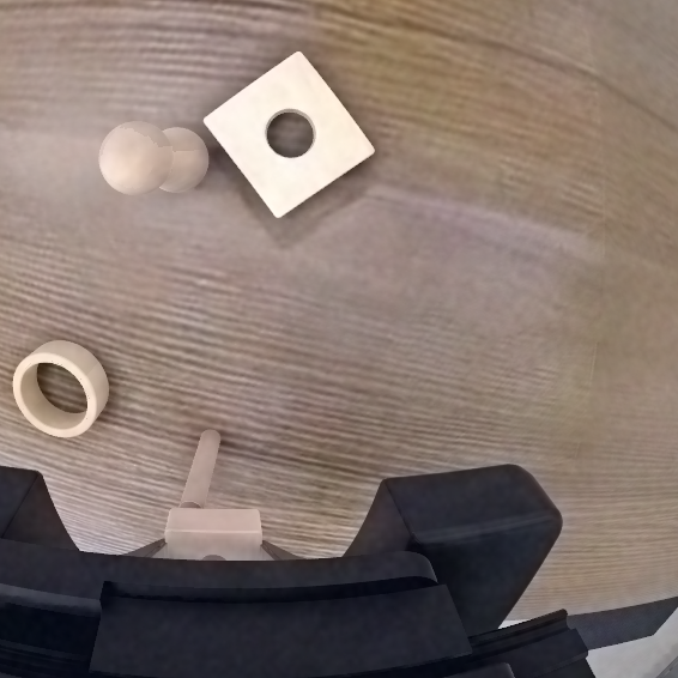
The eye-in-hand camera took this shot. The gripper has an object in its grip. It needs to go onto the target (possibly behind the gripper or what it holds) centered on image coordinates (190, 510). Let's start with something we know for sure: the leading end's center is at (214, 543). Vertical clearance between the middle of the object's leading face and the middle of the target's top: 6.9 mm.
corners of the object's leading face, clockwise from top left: (169, 507), (259, 508), (256, 575), (171, 573)
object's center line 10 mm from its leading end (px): (213, 559)
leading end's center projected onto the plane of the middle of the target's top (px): (216, 530)
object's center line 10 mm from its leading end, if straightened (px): (209, 563)
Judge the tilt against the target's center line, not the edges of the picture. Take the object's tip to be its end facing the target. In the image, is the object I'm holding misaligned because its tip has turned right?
No
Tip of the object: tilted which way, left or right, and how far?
4° to the left
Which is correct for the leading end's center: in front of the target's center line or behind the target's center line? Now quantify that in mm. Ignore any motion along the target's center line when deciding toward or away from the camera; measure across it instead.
behind, 6.7 mm
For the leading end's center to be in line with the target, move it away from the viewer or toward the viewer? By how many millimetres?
toward, 6.7 mm
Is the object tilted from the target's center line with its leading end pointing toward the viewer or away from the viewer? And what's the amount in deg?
away, 14°
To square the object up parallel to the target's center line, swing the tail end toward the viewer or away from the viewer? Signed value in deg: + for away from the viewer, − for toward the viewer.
14
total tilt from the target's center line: 15°
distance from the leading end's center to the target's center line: 12.6 mm
